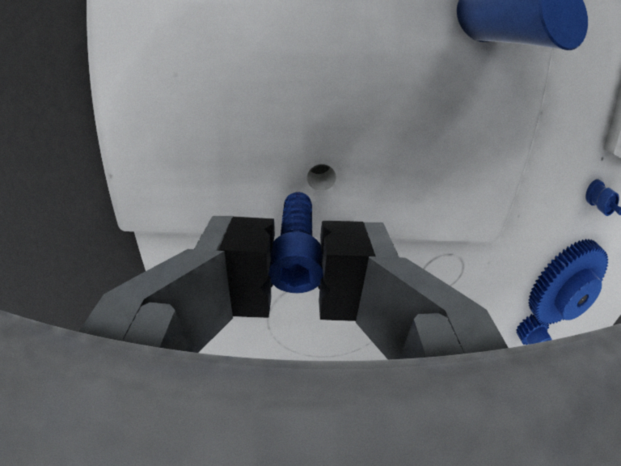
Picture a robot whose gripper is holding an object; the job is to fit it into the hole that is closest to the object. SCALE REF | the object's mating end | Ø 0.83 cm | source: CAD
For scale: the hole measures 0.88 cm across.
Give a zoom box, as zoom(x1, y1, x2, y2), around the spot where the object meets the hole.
zoom(240, 120, 400, 280)
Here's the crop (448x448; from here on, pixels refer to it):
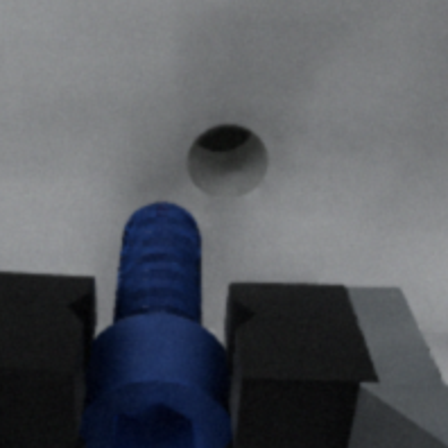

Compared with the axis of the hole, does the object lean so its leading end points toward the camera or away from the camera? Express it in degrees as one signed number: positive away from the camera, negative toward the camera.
-6

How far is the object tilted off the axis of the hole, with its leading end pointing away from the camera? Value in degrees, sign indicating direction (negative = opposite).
-6

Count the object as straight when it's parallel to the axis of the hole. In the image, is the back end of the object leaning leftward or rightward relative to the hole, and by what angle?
Leftward, 2°

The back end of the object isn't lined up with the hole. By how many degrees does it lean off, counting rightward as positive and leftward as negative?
-2°

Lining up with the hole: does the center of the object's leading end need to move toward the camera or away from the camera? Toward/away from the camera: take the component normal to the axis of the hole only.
toward

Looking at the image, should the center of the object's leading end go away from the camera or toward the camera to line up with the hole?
toward

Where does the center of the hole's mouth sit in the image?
(227, 163)

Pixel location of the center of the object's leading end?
(162, 234)

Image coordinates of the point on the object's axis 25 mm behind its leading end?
(157, 404)

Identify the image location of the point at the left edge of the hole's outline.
(187, 166)

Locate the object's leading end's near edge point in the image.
(158, 201)

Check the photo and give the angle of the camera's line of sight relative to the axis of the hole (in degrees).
24°

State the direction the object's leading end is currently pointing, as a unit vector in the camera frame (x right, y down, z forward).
[-0.01, -0.64, 0.77]

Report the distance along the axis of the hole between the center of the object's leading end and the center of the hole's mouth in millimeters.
8 mm

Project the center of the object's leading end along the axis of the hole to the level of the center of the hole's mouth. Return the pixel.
(162, 200)

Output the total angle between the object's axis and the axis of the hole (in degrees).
6°
